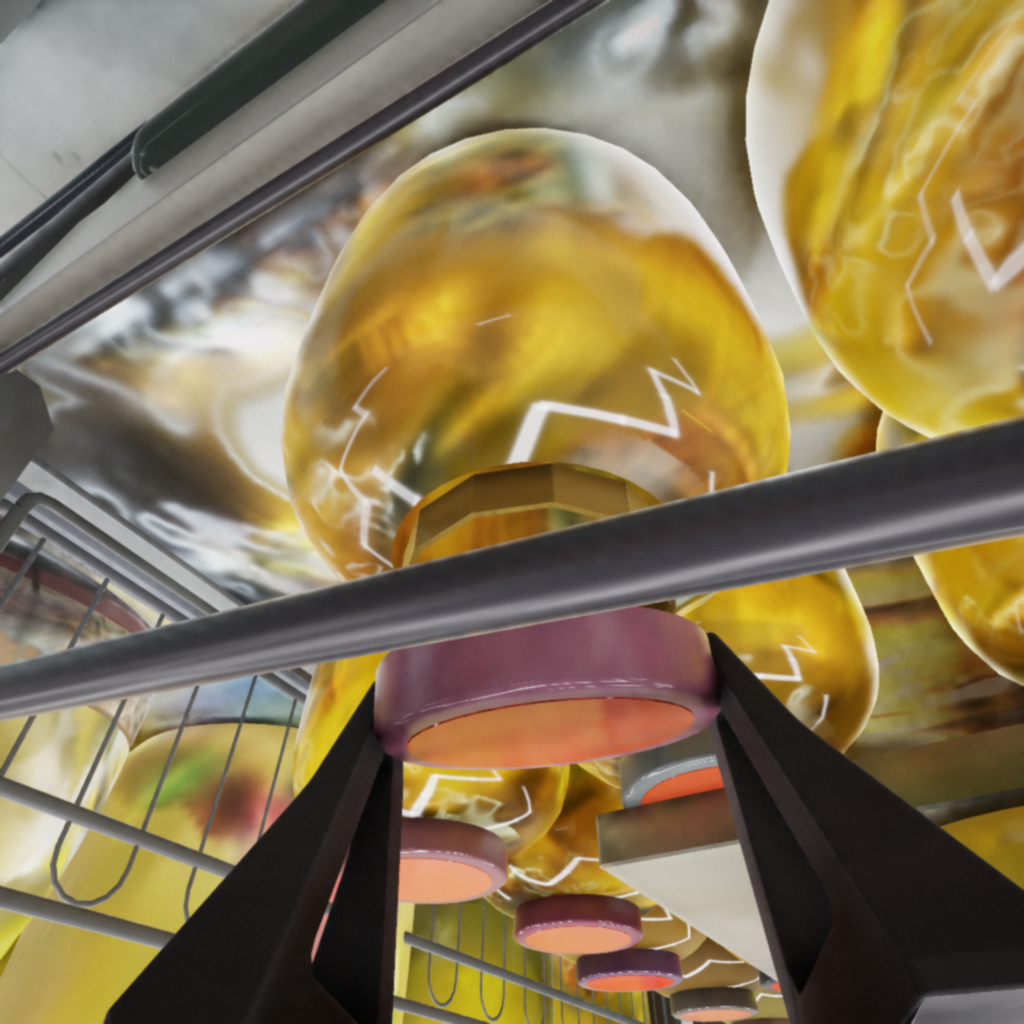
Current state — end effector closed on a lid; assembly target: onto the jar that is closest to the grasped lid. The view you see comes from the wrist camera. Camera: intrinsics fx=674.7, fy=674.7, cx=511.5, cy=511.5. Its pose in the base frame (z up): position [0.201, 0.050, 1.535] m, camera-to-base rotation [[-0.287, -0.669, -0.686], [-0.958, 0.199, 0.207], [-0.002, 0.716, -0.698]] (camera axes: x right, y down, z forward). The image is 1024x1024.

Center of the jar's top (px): (539, 600)
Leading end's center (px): (543, 668)
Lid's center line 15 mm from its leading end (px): (550, 738)
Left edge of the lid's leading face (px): (379, 685)
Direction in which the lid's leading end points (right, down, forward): [-0.09, -0.86, 0.51]
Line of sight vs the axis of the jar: 53°
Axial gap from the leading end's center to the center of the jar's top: 12.2 mm
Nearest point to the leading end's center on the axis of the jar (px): (540, 646)
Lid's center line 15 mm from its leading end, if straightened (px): (545, 732)
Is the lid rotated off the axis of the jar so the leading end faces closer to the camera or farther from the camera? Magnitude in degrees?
Closer, 14°
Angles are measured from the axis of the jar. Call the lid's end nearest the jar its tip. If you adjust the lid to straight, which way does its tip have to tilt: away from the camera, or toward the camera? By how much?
Away from the camera, 14 degrees
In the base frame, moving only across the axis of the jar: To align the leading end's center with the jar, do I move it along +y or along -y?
-y
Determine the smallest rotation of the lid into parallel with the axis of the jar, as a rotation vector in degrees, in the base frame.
[-1, 15, 0]
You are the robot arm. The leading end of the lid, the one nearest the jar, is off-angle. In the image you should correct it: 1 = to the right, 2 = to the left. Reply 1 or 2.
1
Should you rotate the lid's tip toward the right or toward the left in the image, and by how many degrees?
Toward the right, 4°
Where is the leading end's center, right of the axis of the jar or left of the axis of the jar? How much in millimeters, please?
Right, 0.3 mm
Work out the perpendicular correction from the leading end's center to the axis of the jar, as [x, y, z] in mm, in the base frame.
[8.6, -1.8, 0.0]
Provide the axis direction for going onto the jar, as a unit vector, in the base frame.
[0.00, 0.00, -1.00]
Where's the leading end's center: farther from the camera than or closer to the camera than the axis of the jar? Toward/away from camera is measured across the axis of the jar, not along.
Farther
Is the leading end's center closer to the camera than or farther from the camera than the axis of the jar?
Farther
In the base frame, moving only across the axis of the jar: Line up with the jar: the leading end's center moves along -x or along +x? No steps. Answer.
+x
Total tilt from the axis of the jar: 15°
